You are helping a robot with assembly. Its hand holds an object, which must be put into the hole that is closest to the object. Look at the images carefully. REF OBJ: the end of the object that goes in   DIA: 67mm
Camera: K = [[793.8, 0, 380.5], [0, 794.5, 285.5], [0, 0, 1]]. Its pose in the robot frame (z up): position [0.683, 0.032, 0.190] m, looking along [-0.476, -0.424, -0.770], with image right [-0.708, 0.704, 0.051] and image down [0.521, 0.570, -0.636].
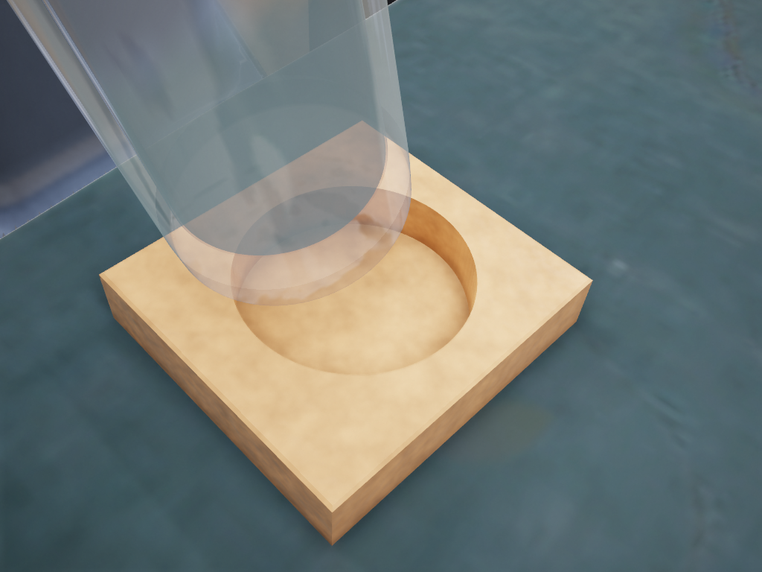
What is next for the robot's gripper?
Swing the object's top 10 deg right and 10 deg away from the camera, pivoting on its leading end. Shift the object 0.018 m right and 0.010 m toward the camera. Then guide it straight in.

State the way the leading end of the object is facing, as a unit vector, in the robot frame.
[-0.24, -0.01, -0.97]

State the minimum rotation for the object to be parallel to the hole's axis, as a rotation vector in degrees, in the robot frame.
[0, -14, 0]

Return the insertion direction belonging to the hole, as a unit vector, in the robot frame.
[0.00, 0.00, -1.00]

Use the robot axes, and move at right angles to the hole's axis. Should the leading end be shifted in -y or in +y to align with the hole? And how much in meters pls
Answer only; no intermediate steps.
+y, 0.019 m
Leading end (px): [289, 198]
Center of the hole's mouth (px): [354, 271]
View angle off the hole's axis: 41 deg
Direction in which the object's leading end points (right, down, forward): [0.12, 0.49, 0.87]
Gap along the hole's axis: 0.019 m
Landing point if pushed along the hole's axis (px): [292, 245]
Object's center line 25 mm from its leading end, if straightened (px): [285, 125]
